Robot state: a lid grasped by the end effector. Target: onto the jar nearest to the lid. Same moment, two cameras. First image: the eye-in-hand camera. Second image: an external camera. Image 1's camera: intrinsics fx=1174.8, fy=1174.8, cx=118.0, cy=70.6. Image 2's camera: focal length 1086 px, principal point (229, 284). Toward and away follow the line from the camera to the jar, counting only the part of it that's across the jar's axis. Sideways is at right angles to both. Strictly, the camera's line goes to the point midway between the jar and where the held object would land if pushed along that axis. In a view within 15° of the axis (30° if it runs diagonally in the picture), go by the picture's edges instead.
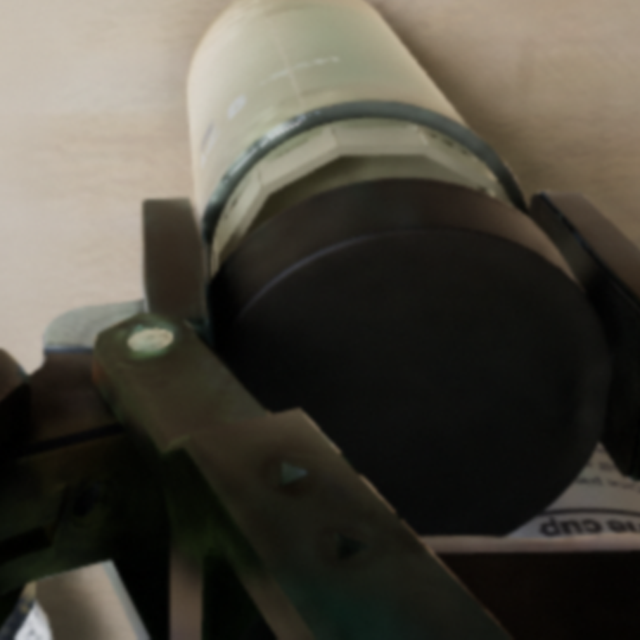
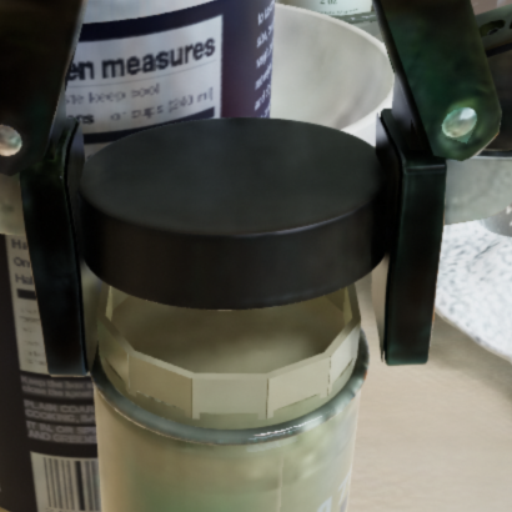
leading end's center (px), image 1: (383, 350)
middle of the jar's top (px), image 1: (377, 293)
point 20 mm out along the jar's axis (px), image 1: (408, 371)
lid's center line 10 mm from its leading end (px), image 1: (402, 400)
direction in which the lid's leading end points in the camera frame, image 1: [-0.02, -0.39, 0.92]
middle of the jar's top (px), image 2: (227, 297)
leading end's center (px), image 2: (235, 236)
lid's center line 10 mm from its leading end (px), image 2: (233, 179)
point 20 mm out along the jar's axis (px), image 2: (230, 192)
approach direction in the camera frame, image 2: [-0.02, 0.83, 0.56]
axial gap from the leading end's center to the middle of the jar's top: 10 mm
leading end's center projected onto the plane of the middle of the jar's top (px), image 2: (233, 288)
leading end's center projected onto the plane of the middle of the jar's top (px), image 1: (369, 311)
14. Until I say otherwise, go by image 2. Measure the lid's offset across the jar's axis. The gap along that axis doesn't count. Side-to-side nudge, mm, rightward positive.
-1 mm
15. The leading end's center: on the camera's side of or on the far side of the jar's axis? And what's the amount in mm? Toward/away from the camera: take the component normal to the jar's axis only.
far side, 3 mm
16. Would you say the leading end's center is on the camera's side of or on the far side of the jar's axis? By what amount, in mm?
far side, 3 mm
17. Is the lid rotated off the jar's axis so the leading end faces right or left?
right
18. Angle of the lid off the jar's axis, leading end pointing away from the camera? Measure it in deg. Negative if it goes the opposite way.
-6.5
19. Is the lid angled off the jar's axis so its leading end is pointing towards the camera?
yes
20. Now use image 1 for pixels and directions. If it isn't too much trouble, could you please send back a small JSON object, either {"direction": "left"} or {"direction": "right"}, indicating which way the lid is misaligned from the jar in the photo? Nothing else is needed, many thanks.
{"direction": "left"}
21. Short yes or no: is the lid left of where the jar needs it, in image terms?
Yes
